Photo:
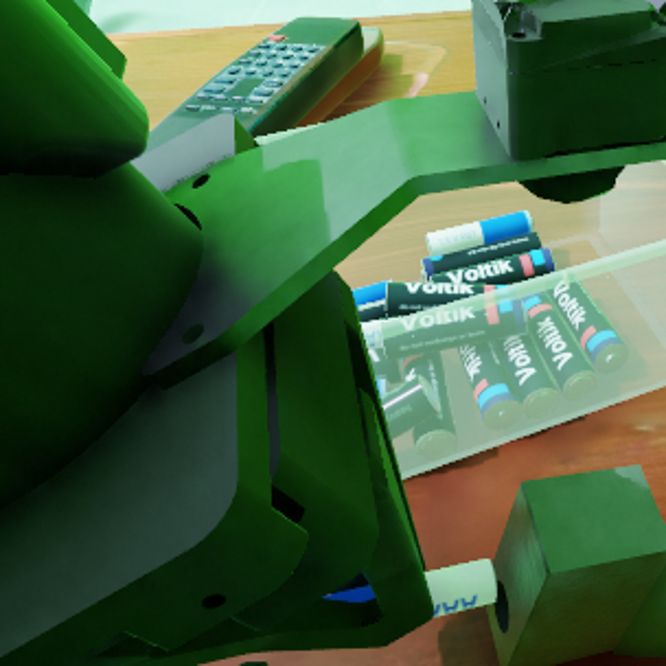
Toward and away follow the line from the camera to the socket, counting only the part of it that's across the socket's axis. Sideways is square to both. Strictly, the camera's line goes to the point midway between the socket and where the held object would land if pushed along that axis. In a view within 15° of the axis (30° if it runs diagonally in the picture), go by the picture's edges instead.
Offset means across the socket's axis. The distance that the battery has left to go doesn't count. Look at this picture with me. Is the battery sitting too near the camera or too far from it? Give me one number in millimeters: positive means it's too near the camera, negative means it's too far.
+6.7 mm
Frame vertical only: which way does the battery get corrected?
Toward the bottom
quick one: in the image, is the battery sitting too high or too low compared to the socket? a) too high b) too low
a
